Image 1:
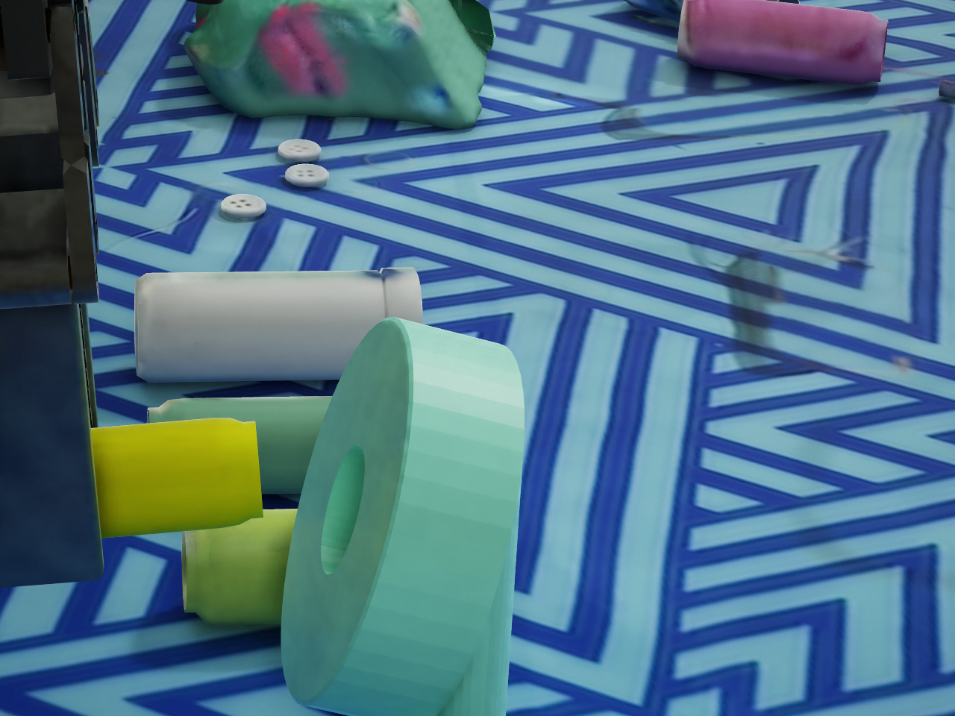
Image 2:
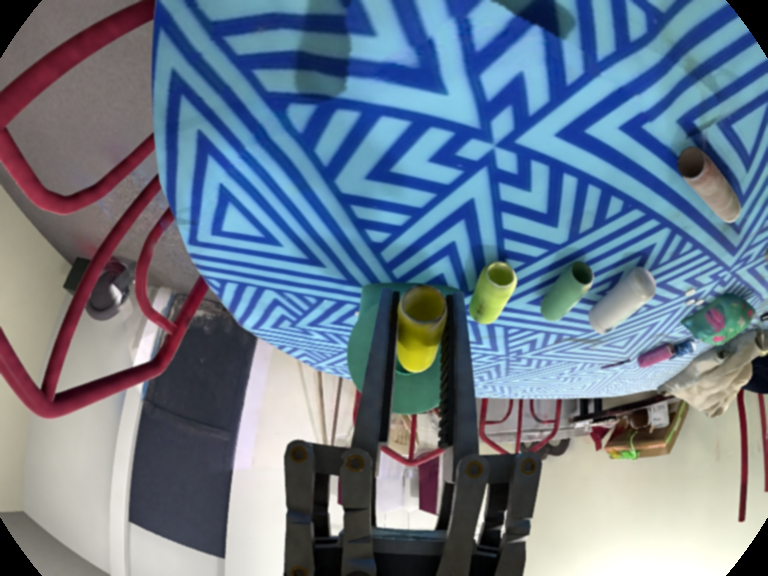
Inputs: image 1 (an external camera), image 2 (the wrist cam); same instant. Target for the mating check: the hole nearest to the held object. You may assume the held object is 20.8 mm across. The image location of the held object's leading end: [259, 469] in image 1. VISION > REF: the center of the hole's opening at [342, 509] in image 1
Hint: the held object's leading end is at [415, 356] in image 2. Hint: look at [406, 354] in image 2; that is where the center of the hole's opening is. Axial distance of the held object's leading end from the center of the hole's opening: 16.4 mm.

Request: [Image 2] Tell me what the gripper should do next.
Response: Tilt the held object's tail end 3.5° to the left and 21.5° toward the bottom of the picture, pivoting on its leading end. Move the held object 5.6 mm to the left and 1.6 mm toward the top of the picture. Then slide it straight in.
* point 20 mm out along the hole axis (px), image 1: [241, 485]
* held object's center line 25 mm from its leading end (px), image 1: [126, 480]
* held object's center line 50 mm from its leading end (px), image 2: [422, 312]
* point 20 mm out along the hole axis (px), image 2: [405, 354]
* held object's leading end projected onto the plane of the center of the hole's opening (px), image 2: [415, 356]
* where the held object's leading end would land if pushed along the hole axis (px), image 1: [341, 489]
